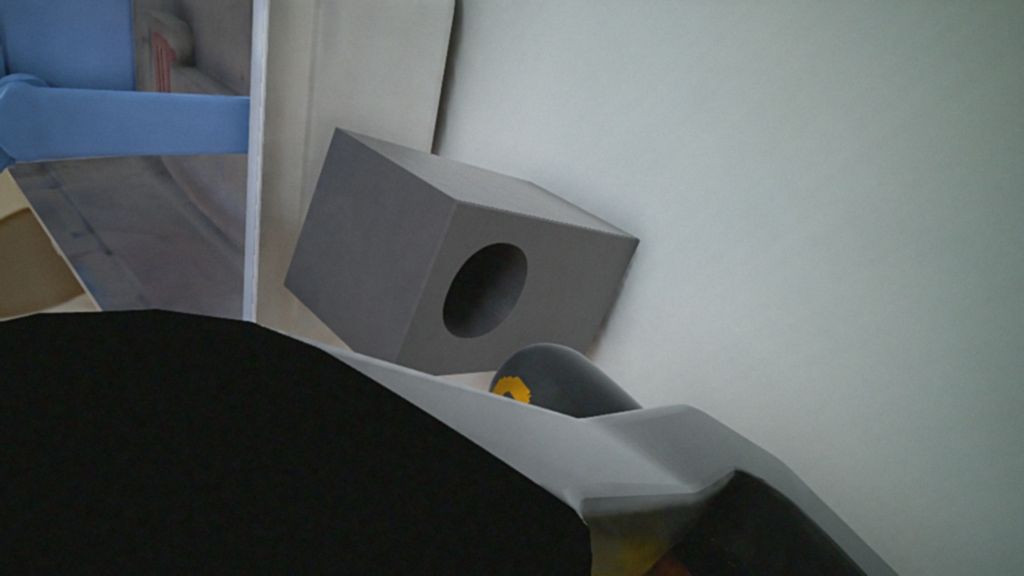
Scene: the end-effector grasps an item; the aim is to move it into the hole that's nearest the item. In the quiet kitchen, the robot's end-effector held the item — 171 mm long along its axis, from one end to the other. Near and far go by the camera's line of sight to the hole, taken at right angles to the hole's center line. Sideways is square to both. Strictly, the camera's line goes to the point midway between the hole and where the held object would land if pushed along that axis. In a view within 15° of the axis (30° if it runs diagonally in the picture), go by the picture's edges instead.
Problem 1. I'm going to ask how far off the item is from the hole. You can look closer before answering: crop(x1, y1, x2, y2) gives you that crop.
crop(210, 150, 590, 530)
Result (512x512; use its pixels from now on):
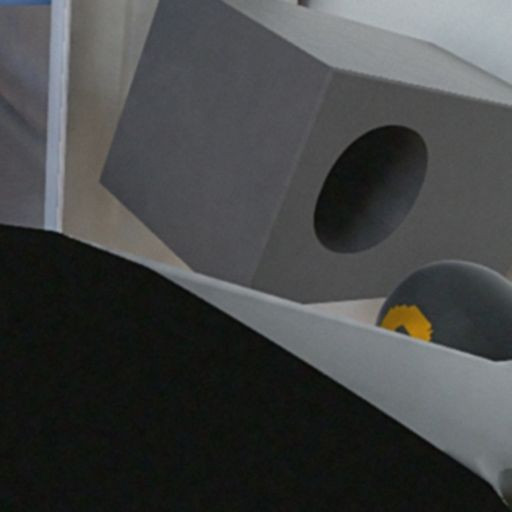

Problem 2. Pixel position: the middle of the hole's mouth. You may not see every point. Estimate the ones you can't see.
[373, 191]

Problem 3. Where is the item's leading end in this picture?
[420, 299]

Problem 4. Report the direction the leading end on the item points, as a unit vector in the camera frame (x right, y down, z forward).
[-0.52, -0.54, 0.67]

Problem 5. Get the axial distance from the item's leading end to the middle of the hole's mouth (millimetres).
21.0

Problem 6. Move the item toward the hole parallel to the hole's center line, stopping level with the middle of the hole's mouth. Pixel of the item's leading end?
[295, 203]

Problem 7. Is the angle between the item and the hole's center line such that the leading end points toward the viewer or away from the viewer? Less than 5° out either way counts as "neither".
Away

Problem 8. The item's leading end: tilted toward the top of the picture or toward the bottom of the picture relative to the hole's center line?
Up

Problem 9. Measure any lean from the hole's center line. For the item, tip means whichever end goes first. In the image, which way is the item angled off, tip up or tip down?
Tip up

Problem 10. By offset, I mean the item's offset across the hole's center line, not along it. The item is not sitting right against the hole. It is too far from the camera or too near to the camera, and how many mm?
Too near to the camera, by 10.9 mm.
